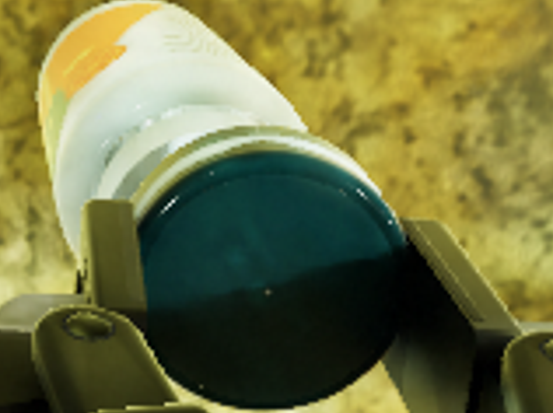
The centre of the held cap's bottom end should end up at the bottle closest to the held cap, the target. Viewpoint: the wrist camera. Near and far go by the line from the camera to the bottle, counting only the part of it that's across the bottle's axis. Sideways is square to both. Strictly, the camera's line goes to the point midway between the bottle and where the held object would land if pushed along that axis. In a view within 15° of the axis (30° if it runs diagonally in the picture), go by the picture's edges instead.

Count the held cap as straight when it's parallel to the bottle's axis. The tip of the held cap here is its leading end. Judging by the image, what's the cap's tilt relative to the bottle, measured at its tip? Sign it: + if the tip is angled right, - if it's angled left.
5°

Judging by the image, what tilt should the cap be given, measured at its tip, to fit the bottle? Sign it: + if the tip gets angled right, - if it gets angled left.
-5°

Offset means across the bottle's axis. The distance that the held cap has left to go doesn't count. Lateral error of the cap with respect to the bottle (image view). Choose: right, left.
Right

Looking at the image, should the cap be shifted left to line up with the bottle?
Yes

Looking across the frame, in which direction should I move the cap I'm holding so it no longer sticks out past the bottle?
To the left.

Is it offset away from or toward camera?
Toward

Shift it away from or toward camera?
Away

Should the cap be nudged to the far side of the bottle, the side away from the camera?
Yes
